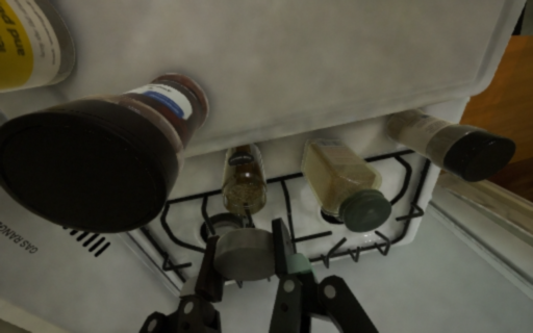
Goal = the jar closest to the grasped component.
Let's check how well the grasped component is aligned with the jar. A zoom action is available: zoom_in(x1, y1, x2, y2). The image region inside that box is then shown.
zoom_in(190, 170, 320, 300)
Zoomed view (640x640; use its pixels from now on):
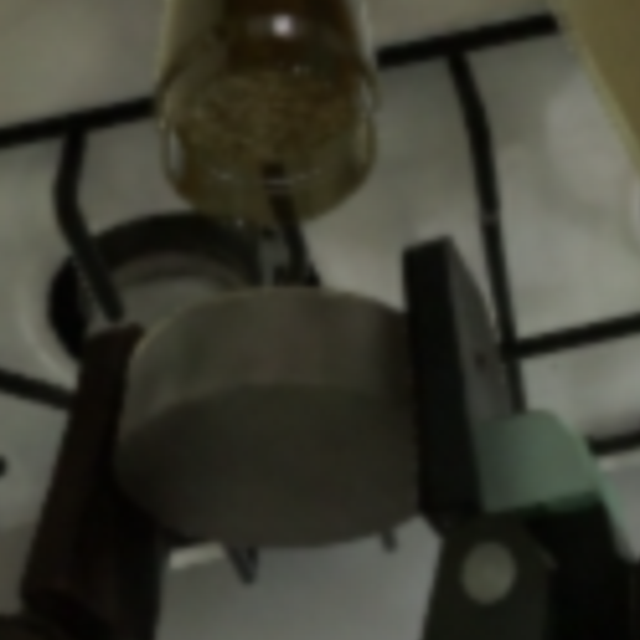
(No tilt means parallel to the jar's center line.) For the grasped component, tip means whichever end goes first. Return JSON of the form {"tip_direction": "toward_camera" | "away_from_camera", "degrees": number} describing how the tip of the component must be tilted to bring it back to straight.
{"tip_direction": "away_from_camera", "degrees": 5}
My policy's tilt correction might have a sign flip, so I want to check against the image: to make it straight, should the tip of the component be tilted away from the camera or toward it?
The tip should be tilted away from the camera.
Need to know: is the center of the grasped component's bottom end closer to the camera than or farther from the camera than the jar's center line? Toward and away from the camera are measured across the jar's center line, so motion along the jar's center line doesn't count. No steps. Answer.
farther
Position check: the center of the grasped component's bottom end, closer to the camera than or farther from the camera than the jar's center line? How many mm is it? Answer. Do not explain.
farther, 4.4 mm
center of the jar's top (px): [270, 152]
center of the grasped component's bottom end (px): [290, 380]
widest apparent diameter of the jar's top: 219 px
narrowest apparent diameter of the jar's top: 163 px
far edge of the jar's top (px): [273, 229]
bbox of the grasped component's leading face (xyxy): [128, 284, 449, 459]
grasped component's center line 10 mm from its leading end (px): [288, 450]
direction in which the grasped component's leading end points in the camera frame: [-0.04, -0.59, 0.81]
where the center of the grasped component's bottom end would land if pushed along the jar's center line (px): [281, 169]
